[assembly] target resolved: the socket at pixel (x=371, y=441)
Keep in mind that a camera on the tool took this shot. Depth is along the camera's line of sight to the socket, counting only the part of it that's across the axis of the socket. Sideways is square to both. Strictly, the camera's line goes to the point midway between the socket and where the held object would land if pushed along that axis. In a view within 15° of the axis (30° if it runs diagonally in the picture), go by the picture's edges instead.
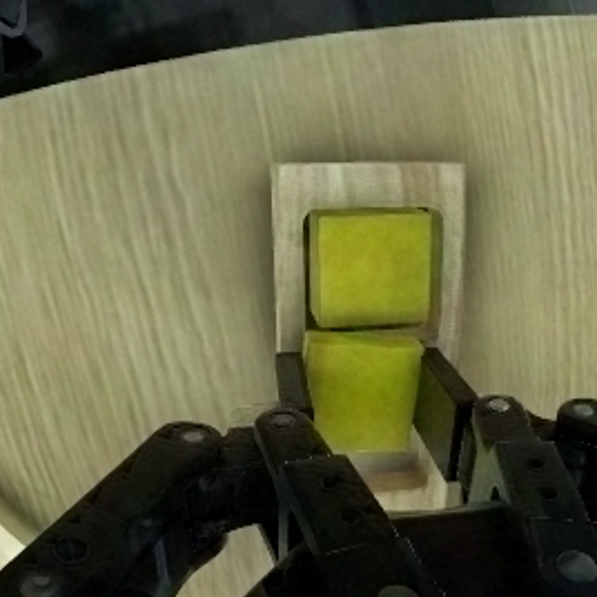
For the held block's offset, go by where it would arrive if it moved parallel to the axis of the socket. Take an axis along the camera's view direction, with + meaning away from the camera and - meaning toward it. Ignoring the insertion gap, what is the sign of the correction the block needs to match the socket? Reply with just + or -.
+
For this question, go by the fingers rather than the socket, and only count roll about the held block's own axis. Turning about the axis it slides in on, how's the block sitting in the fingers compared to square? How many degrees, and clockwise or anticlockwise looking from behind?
5.6 degrees clockwise
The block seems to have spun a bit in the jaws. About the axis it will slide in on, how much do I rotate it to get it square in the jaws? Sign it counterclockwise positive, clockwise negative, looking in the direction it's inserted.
5.6°
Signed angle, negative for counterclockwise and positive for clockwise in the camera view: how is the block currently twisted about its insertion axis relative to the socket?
6.1°
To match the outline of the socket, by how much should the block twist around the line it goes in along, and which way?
Anticlockwise, 6.1°.
